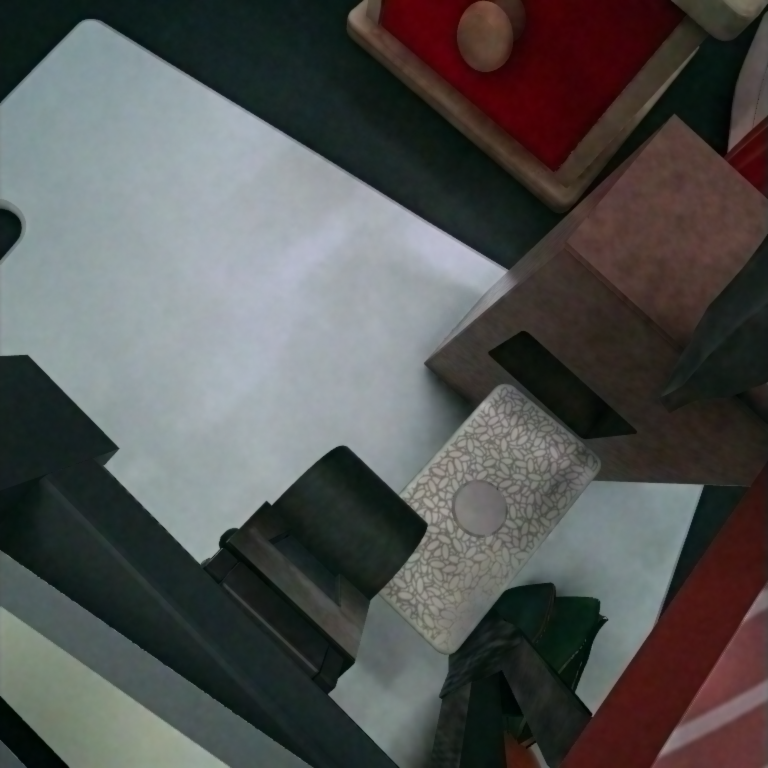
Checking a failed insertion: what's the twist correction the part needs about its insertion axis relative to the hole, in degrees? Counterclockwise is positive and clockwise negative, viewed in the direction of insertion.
-11°
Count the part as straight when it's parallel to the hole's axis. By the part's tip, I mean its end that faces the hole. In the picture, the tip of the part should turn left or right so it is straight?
left
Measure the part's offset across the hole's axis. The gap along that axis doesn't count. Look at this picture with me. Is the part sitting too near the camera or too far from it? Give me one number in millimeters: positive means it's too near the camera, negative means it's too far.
-9.8 mm
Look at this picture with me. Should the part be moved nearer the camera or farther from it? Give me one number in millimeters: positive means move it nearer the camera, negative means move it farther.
+9.8 mm
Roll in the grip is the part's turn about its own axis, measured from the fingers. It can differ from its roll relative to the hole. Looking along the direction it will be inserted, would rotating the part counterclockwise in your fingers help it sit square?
No
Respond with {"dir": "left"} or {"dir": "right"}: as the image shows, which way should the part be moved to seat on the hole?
{"dir": "left"}
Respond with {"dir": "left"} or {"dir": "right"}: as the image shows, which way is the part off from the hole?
{"dir": "right"}
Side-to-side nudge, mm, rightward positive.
-3.3 mm
